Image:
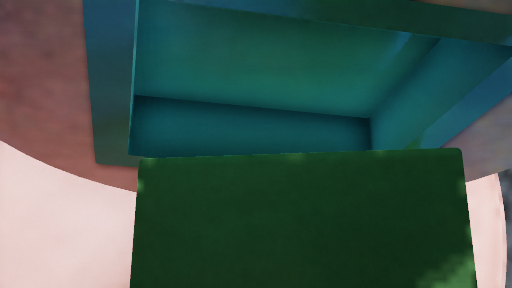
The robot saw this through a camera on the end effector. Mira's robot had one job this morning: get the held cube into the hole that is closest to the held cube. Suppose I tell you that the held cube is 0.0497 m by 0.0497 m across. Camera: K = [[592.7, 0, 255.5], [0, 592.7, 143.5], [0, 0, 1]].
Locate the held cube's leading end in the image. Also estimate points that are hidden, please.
(302,192)
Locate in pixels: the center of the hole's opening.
(288,111)
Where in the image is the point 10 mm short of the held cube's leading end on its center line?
(304,244)
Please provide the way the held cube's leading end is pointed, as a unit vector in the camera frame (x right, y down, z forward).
[0.00, -0.94, 0.33]
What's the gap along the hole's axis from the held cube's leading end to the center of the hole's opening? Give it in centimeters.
0.7 cm
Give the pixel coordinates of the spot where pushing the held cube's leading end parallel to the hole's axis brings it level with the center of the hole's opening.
(301,159)
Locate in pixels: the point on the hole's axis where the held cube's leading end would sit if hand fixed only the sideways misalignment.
(289,149)
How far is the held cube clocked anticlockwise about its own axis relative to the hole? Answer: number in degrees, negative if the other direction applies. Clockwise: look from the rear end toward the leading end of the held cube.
20
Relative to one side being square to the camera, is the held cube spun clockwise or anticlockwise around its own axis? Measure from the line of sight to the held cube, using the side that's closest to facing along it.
anticlockwise
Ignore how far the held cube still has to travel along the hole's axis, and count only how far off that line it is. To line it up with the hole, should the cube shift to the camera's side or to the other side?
the camera's side
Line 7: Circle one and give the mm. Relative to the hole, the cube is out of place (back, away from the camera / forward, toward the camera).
Back, away from the camera, 22 mm
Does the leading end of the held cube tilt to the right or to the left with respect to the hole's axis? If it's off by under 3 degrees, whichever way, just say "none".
none
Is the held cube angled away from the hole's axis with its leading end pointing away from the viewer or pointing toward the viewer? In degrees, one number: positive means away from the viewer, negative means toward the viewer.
-4
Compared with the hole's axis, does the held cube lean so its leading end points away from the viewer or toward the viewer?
toward
